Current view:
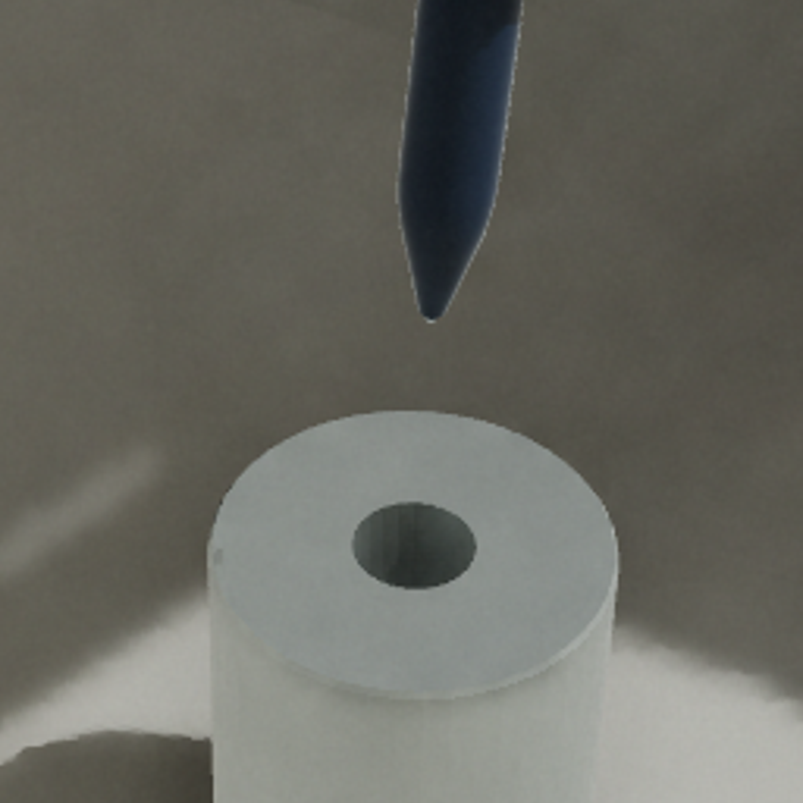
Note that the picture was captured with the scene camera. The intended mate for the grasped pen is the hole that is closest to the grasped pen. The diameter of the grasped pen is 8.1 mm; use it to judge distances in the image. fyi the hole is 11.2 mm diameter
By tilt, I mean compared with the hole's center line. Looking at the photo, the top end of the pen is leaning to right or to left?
right
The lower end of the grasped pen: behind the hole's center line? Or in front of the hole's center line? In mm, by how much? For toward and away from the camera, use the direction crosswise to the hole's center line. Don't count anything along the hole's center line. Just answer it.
3.1 mm in front
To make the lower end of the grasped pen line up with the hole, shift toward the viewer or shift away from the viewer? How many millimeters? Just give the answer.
3.1 mm away
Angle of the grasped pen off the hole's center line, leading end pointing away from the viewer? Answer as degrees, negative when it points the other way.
-3.3
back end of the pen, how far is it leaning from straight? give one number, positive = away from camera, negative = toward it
+3.3°
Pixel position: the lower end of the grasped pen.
(430, 323)
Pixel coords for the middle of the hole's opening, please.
(414, 545)
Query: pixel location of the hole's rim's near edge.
(412, 589)
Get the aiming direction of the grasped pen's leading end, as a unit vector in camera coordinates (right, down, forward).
[-0.10, 0.72, 0.69]
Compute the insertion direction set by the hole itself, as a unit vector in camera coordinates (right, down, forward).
[-0.04, 0.68, 0.73]
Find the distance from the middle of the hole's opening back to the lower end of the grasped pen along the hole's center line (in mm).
28.7
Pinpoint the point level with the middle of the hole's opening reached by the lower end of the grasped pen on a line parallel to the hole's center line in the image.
(419, 569)
